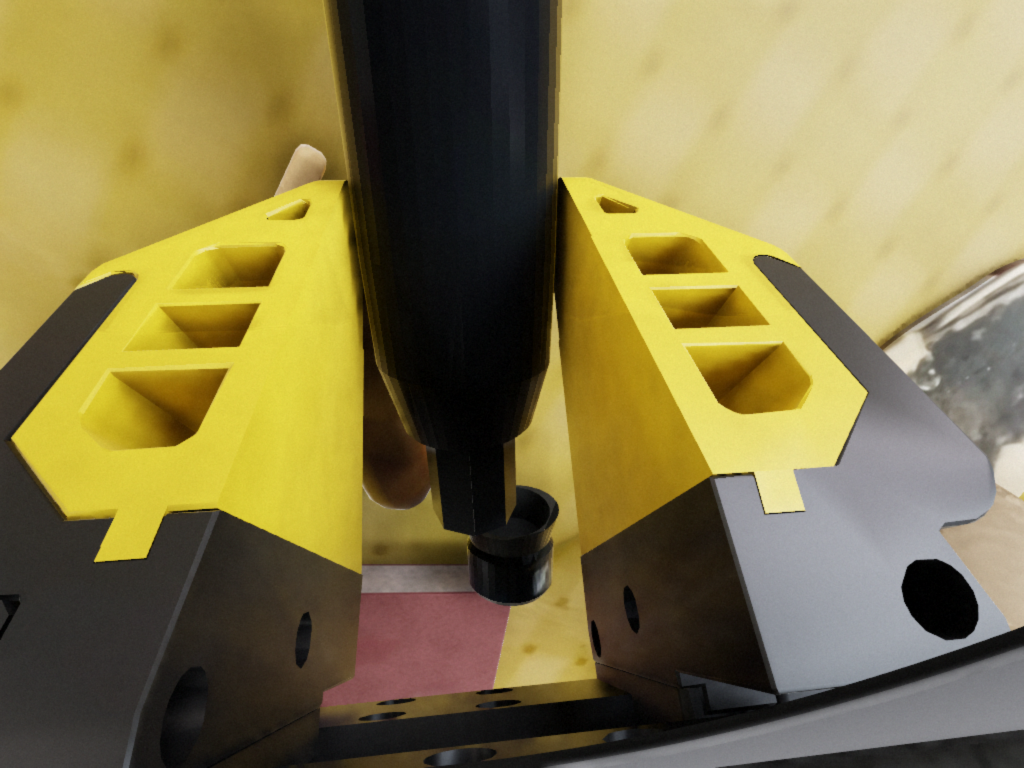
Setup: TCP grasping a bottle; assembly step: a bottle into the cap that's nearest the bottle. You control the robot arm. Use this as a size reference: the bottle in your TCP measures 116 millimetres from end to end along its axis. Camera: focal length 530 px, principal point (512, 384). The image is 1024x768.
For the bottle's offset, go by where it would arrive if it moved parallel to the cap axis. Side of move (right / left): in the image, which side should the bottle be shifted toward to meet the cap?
Right
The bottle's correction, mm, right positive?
8.9 mm
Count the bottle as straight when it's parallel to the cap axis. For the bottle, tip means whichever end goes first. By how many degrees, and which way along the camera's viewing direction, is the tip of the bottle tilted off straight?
3° away from the camera
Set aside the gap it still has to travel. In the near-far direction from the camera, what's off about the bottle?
It's too near the camera.
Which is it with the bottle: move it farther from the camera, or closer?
Move it farther from the camera, 17.6 mm.
